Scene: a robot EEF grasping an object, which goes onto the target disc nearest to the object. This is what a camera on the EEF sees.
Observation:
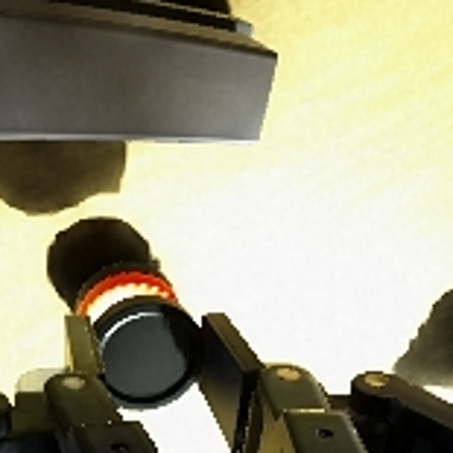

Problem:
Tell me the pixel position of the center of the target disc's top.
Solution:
[131, 328]

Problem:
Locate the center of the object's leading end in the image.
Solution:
[142, 348]

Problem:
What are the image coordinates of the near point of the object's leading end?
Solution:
[126, 296]

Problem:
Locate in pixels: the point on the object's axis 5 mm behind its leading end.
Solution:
[146, 357]

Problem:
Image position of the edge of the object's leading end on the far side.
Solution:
[157, 396]

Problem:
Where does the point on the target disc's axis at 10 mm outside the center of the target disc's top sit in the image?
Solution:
[137, 348]

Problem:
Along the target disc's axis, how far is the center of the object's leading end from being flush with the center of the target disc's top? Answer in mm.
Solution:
18 mm

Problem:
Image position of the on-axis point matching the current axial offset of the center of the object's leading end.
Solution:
[142, 366]

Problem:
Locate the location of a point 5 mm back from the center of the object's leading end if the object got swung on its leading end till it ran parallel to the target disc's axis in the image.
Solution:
[146, 360]

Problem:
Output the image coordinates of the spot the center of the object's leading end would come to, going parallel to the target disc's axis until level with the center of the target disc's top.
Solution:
[131, 311]

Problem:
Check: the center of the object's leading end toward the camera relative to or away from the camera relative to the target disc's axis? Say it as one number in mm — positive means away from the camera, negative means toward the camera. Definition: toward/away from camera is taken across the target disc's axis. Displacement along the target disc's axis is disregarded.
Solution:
-6

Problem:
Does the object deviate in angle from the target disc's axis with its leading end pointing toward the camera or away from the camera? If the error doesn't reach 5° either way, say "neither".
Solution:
away

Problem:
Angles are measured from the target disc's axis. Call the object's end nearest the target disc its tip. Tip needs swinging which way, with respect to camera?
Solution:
Toward the camera.
